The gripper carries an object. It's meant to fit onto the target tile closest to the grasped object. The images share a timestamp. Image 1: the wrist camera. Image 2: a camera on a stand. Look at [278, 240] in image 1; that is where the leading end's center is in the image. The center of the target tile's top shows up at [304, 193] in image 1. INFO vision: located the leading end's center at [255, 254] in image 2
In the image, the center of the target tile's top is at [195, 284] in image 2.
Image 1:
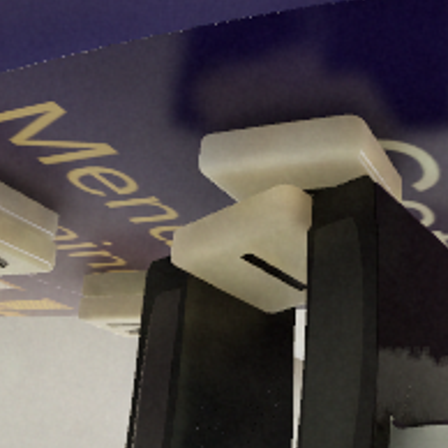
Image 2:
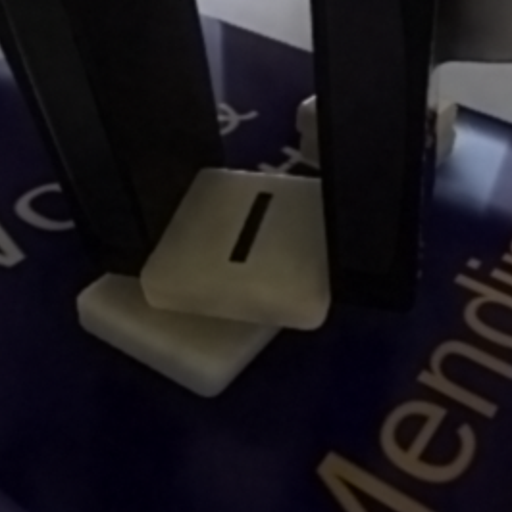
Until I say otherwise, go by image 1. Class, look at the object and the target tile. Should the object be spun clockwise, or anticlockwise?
clockwise

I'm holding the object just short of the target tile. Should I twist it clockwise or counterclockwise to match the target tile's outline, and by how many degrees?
Clockwise, 17.9 degrees.

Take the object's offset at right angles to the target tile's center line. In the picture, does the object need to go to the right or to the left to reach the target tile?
It needs to go to the right.

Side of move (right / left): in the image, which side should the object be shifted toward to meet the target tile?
Right

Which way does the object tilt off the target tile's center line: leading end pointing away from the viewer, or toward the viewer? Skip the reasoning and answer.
away

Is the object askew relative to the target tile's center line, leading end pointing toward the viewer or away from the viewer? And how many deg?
10.8 deg away

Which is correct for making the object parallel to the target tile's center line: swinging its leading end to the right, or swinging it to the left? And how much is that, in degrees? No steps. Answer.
0.3 deg right

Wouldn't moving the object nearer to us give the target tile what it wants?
Yes

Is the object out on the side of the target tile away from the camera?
Yes

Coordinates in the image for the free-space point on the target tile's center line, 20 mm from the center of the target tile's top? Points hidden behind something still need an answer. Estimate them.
[295, 364]

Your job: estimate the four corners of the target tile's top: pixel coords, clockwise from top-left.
[191, 170], [359, 149], [405, 215], [263, 227]

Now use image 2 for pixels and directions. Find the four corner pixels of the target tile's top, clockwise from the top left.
[67, 295], [182, 214], [313, 274], [212, 376]

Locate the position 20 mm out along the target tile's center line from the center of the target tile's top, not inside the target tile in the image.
[195, 126]

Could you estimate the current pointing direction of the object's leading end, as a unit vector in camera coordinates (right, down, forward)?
[0.06, 0.70, 0.71]

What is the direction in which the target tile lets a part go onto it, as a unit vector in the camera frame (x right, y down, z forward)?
[-0.09, 0.77, 0.63]

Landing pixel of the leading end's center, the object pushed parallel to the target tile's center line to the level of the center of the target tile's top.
[253, 281]

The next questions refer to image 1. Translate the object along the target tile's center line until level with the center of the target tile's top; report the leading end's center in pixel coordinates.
[280, 210]
